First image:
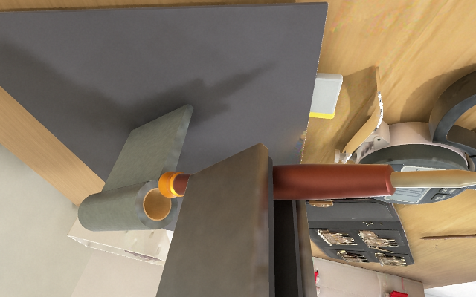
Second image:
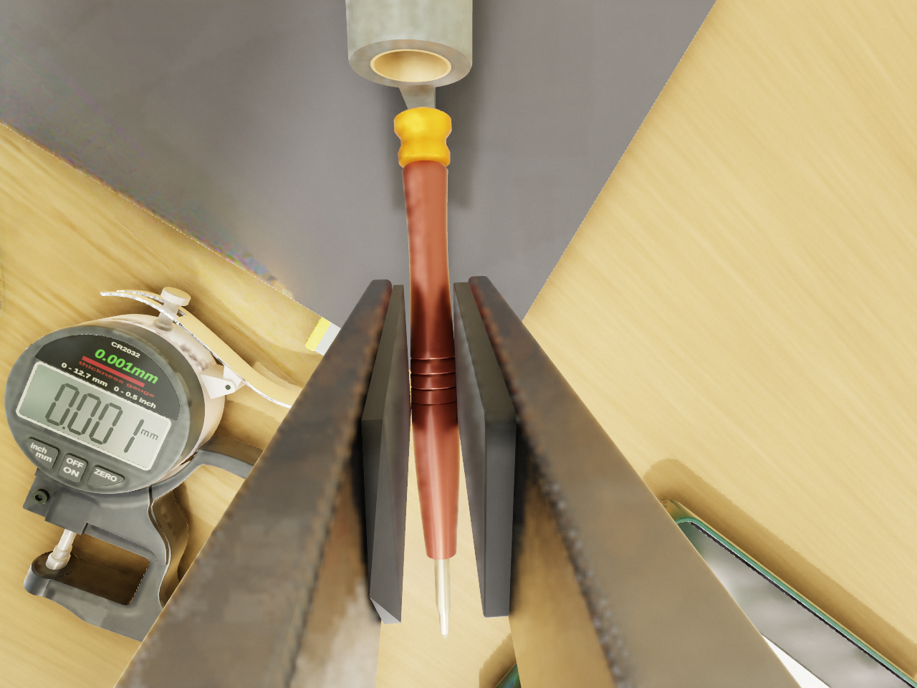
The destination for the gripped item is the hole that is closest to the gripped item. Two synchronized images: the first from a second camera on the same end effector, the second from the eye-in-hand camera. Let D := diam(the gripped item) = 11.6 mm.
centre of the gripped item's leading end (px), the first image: x=169, y=184
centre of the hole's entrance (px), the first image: x=157, y=204
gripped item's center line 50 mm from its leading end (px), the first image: x=251, y=182
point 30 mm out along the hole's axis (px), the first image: x=202, y=198
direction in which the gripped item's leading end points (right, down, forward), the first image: [-0.70, 0.10, 0.70]
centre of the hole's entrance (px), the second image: x=411, y=67
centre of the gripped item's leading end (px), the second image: x=422, y=118
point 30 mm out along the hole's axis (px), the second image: x=414, y=236
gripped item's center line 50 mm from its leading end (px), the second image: x=433, y=364
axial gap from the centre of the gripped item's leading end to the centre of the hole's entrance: 6.4 mm
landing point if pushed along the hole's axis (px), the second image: x=421, y=83
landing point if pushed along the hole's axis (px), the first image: x=161, y=186
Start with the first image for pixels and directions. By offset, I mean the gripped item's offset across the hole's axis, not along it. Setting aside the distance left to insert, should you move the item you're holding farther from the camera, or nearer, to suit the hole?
Nearer
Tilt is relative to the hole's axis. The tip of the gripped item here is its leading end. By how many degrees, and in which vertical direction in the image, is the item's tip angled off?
5.6° up
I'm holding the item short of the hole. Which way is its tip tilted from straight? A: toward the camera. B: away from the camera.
B
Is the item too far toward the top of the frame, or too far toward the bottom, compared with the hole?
Too far toward the top
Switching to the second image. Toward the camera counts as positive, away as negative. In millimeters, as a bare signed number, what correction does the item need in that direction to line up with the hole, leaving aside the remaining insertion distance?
8.1
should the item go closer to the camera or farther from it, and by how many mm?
closer to the camera, 8.1 mm
